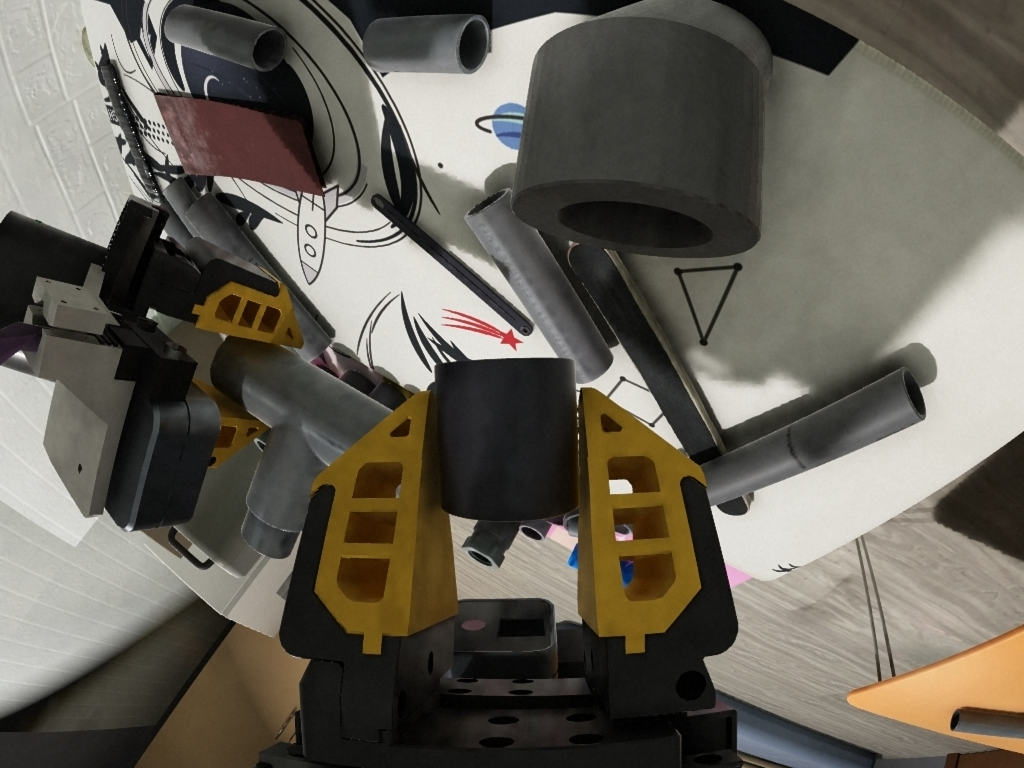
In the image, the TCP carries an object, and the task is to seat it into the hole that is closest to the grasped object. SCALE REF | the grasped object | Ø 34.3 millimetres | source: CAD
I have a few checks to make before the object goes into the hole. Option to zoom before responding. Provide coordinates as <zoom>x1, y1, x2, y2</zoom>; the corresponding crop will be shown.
<zoom>230, 0, 830, 600</zoom>
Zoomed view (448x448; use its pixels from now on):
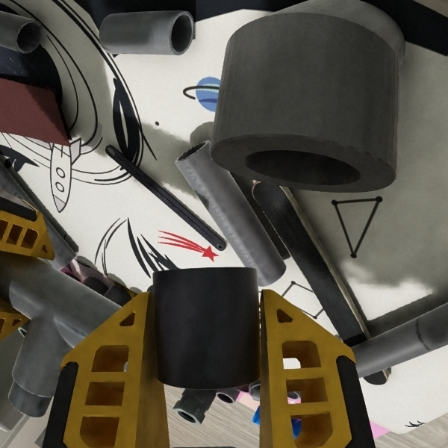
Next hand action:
Swing the object's back end 10.8° left and 3.0° away from the camera, pivoting on its leading end. Move the object 27 mm right and 3 mm toward the camera. Then slide it straight in.
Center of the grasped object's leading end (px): [205, 270]
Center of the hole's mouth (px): [302, 169]
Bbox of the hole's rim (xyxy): [244, 150, 360, 185]
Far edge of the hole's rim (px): [295, 182]
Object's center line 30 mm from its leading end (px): [208, 361]
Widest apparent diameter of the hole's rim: 117 px
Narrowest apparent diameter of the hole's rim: 31 px
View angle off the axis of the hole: 74.6°
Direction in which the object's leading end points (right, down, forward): [-0.04, -1.00, 0.01]
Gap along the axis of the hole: 37 mm
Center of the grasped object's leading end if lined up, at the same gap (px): [286, 283]
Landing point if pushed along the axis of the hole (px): [221, 160]
